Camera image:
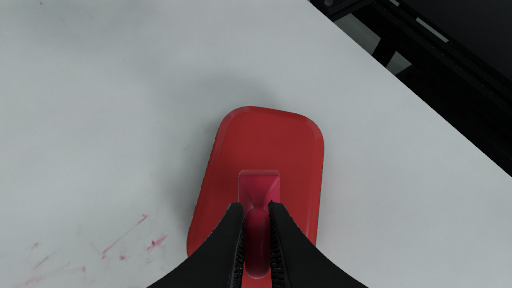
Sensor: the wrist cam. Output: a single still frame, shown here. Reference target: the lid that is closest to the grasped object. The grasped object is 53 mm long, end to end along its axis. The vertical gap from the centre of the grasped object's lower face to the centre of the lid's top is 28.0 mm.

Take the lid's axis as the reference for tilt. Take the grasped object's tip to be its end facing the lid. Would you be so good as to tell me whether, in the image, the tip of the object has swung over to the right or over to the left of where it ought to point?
It has swung 2° over to the right.
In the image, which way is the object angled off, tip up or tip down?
Tip up
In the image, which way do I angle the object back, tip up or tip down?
Tip down
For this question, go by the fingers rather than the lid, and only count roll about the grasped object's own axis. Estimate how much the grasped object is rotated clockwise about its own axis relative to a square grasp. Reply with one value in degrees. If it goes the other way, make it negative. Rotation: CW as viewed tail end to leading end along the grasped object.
-1
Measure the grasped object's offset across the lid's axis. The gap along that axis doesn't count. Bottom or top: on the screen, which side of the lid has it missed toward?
bottom
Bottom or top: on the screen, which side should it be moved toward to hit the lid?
top
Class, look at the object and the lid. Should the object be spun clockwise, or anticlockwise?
clockwise
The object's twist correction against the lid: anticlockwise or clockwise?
The twist correction is clockwise.
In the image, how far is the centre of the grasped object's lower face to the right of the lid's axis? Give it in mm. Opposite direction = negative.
-1.5
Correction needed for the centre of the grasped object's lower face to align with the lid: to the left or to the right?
right
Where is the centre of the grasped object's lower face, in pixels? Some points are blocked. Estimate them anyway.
(259, 204)
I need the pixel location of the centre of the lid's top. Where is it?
(260, 184)
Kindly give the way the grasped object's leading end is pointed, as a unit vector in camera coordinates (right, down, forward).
[0.03, -0.10, 0.99]
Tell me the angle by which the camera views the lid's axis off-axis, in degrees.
18°
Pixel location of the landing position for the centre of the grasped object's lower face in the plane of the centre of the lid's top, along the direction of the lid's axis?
(258, 215)
